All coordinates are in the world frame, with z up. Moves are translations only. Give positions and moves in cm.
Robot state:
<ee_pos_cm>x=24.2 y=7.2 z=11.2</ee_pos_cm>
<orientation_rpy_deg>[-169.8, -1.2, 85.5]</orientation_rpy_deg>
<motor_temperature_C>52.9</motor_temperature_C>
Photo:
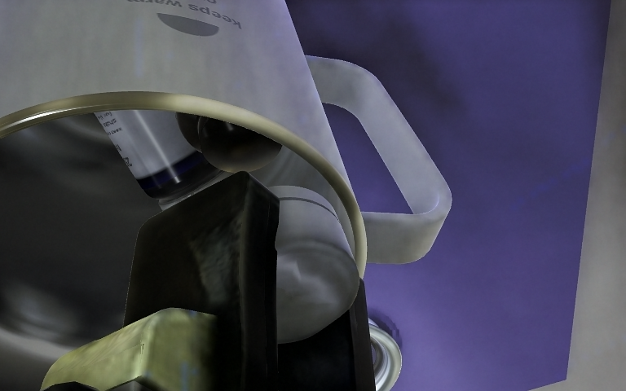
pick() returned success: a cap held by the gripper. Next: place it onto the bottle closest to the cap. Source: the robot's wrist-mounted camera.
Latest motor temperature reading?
52.9 C
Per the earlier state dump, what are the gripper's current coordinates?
x=24.2 y=7.2 z=11.2
